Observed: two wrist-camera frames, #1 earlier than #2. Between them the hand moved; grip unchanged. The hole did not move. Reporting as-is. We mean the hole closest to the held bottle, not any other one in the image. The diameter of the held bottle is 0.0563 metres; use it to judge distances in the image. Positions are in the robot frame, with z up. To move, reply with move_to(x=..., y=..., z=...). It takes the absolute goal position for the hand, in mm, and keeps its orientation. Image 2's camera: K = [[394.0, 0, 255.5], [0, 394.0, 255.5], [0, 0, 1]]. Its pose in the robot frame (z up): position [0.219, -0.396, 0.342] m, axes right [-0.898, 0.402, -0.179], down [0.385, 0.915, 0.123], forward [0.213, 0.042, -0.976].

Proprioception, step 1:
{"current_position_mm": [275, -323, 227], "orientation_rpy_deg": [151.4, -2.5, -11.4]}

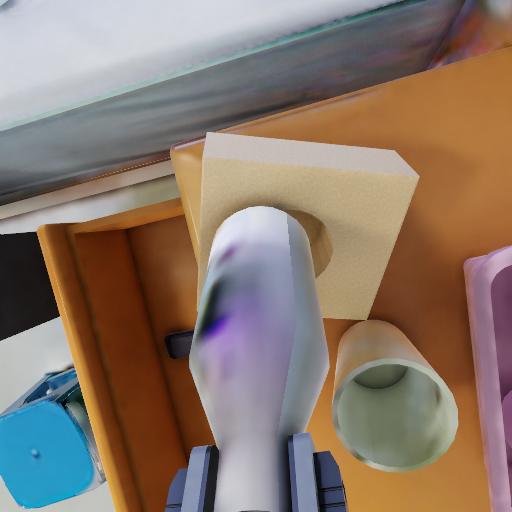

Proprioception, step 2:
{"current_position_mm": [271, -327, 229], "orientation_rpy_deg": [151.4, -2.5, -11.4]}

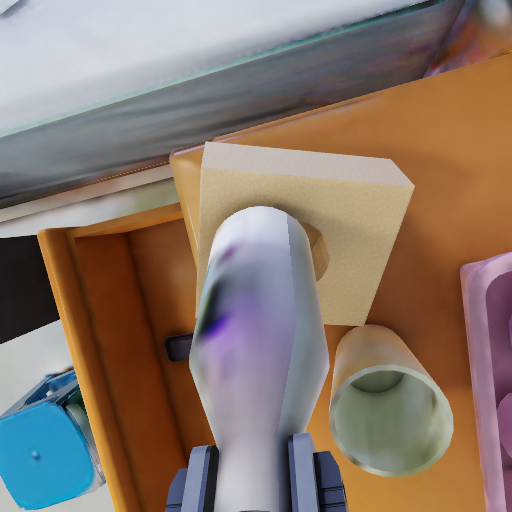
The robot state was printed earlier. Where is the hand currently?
[271, -327, 229]
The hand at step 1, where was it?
[275, -323, 227]
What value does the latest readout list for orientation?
[151.4, -2.5, -11.4]
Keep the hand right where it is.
move_to(x=271, y=-327, z=229)
